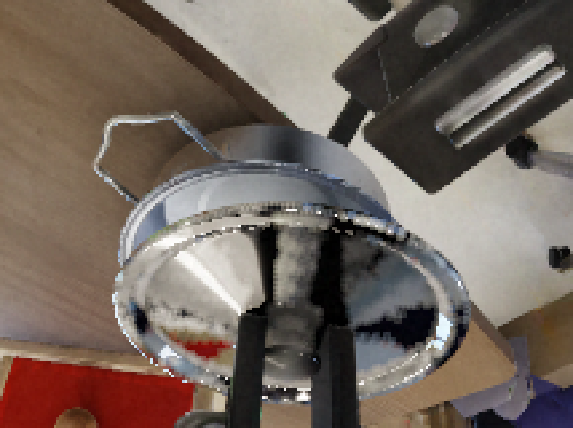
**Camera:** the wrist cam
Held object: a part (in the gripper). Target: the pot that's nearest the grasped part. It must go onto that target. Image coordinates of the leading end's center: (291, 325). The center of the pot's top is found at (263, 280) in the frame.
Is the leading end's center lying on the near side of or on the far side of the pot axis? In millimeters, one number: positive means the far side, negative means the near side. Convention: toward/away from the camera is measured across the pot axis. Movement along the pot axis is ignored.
-14
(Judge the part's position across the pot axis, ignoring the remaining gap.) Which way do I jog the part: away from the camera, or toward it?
away
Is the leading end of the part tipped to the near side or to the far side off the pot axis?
near side
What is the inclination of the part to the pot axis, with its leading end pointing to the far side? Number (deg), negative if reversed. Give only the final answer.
-1.6
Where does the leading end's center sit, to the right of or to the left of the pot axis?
right
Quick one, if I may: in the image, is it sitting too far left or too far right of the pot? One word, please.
right
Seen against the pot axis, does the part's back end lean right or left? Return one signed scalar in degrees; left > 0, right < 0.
0.2
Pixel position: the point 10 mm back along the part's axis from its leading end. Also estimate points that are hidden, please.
(289, 356)
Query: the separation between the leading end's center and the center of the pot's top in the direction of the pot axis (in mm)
27 mm
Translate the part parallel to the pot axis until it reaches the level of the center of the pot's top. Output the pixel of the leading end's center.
(294, 253)
